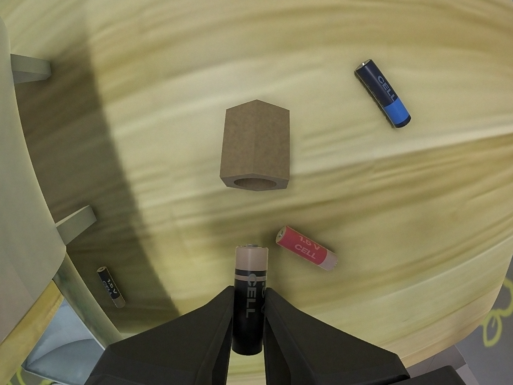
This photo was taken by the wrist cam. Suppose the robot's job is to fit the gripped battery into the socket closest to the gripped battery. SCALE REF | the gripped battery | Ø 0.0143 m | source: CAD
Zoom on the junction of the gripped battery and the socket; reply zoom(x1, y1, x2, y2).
zoom(130, 125, 390, 385)
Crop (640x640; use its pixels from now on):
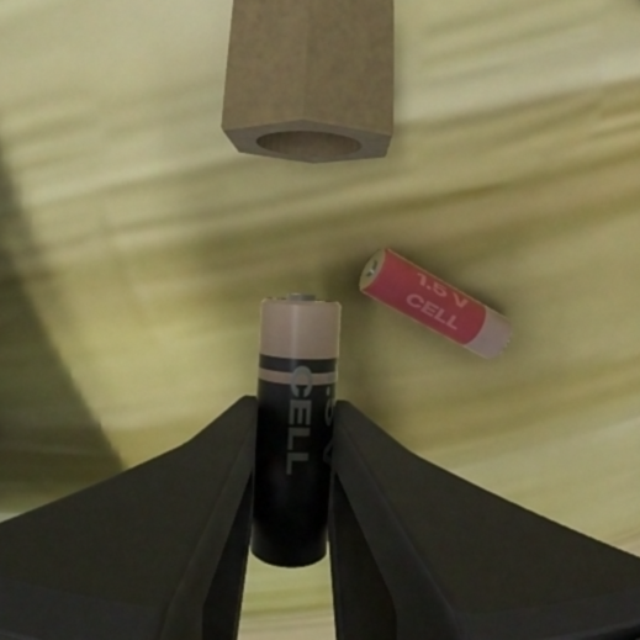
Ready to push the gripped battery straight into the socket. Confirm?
Yes. It's lined up and straight, so slide it straight in.
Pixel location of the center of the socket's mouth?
[309, 144]
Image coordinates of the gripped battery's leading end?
[301, 294]
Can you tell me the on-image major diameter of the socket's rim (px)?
106 px
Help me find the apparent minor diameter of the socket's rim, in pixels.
25 px
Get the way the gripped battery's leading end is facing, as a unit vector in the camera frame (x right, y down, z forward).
[0.05, -0.98, 0.20]
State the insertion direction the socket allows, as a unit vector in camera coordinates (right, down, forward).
[0.05, -0.98, 0.20]
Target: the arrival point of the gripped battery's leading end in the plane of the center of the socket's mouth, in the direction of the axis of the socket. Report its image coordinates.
[308, 144]
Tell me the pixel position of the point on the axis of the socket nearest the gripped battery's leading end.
[301, 294]
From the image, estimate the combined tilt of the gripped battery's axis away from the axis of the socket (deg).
0 degrees
